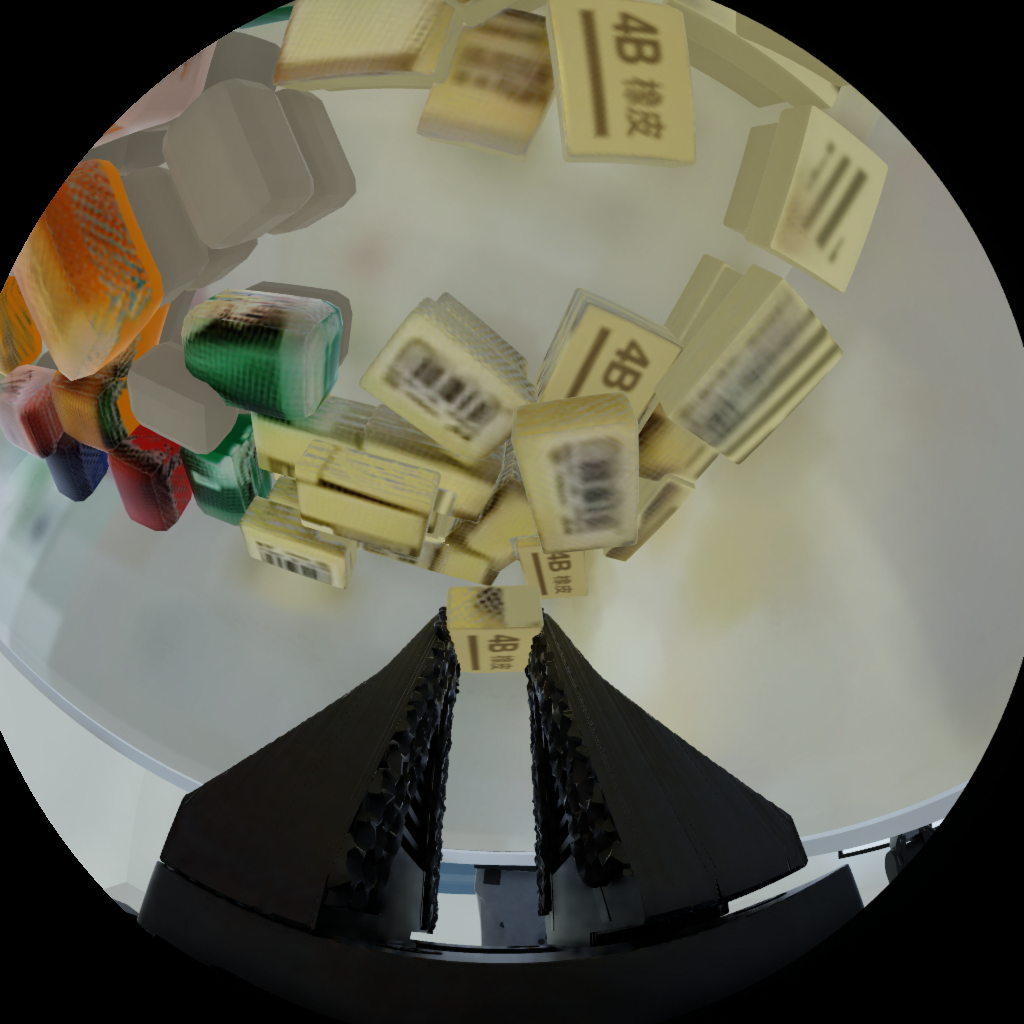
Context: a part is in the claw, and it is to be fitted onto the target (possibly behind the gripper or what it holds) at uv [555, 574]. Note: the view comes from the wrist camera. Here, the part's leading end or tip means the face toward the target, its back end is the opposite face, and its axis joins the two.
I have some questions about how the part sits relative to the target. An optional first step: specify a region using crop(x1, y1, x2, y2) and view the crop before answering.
crop(330, 470, 620, 760)
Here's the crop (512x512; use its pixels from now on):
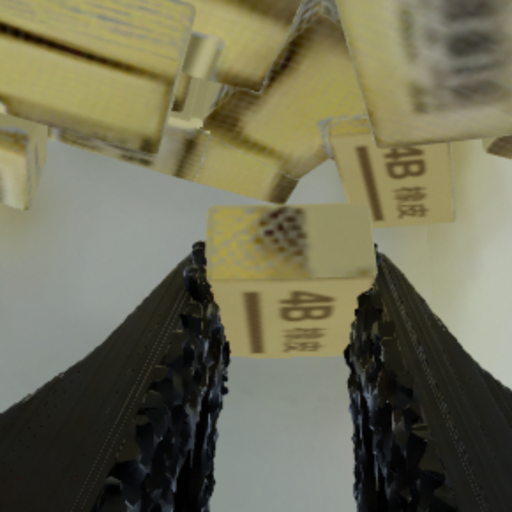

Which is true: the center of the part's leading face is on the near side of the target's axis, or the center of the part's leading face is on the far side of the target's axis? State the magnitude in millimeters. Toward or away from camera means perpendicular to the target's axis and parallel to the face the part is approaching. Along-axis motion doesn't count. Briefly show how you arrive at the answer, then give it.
Leading end at (287, 256), target at (397, 184)
Gap along the axis ≈ 13.9 mm
Pushed straight on, it lands at (294, 179)
Its miss has a component of 1.1 px to the near side
Scale that way ≈ 3.54 px/mm
Offset = 1.1 / 3.54 = 0.3 mm
Answer: 0.3 mm to the near side

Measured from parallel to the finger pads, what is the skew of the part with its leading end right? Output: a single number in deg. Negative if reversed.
-4

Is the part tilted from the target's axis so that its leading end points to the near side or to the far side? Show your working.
If it were straight, the part would be seen about 62° from end-on
It's seen about 64° from end-on
Its back end leans 64 - 62 = 2° to the far side, so its leading end points to the near side
Answer: near side

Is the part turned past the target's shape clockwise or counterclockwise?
clockwise

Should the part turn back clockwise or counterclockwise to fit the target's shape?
counterclockwise

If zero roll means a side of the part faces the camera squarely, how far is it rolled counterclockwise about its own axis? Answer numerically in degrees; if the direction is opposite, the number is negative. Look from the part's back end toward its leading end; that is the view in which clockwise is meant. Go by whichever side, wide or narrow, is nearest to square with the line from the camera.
-1
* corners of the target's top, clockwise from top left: (324, 135), (450, 124), (457, 224), (354, 232)
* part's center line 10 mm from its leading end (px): (290, 318)
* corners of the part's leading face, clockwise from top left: (206, 202), (370, 198), (349, 295), (224, 298)
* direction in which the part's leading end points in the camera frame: [-0.06, -0.75, 0.66]
